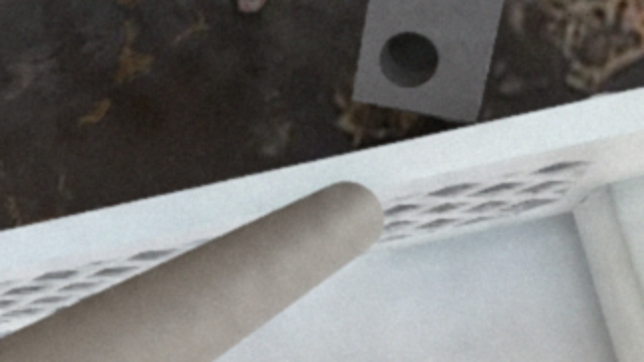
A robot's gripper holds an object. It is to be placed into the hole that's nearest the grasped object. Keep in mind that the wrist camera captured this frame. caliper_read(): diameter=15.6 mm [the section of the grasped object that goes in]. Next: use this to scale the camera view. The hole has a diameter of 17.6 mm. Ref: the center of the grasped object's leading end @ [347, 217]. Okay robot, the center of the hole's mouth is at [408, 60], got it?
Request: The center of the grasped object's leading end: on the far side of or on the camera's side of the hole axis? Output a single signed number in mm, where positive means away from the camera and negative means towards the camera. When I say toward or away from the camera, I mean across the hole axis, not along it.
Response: +2
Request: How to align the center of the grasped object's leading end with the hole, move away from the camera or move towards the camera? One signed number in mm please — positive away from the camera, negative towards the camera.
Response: -2
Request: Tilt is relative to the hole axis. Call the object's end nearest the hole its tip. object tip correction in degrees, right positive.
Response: -10
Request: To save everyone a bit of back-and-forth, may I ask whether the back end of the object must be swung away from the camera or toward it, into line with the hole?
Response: Away
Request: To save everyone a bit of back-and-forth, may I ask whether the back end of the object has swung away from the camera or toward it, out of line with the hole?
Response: Toward
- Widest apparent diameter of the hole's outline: 59 px
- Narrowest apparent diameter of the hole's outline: 55 px
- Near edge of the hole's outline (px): [420, 34]
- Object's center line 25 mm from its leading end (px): [312, 238]
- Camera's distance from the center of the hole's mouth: 35.2 cm
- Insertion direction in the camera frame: [0.39, -0.33, 0.86]
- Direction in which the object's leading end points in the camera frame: [0.48, -0.12, 0.87]
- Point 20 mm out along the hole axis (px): [400, 77]
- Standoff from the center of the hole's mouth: 122 mm
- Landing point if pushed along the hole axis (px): [416, 70]
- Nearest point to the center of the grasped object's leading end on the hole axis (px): [336, 203]
